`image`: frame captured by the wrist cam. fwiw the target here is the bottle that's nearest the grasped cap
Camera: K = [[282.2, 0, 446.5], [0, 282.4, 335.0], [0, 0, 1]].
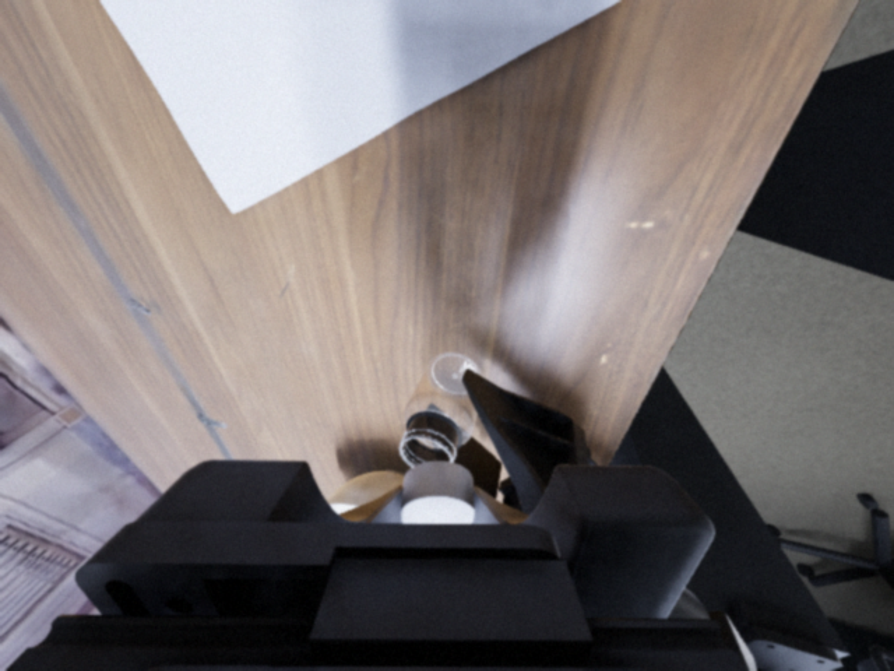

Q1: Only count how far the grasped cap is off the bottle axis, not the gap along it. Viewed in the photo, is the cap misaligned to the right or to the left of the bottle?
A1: Right
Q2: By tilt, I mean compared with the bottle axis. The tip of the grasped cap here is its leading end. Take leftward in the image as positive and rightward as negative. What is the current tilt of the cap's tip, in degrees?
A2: 15°
